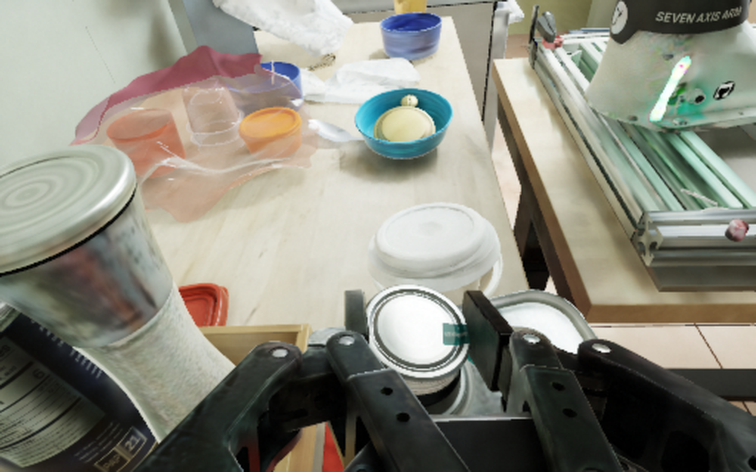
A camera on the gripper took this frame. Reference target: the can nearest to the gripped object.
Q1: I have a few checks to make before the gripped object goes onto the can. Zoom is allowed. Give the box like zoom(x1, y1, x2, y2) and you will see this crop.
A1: zoom(330, 270, 500, 440)
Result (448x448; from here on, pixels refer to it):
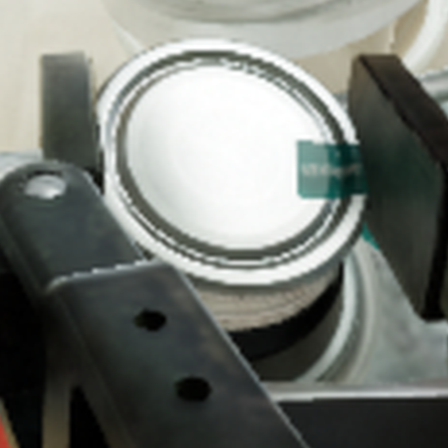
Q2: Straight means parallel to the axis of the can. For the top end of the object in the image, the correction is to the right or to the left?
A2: left
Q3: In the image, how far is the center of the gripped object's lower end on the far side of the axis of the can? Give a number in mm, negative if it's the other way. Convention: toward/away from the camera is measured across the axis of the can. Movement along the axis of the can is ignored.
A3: 2.4
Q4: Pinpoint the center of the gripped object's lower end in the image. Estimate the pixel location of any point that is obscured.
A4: [211, 198]
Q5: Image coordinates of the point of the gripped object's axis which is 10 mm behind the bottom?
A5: [224, 162]
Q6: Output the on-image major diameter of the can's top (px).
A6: 244
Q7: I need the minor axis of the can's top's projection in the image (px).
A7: 220
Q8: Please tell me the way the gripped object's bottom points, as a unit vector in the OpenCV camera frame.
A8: [-0.14, 0.71, 0.69]
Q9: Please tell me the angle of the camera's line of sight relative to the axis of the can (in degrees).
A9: 30
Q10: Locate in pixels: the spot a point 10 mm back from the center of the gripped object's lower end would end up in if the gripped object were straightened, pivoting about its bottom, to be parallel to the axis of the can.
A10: [209, 161]
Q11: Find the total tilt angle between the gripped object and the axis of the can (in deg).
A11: 12
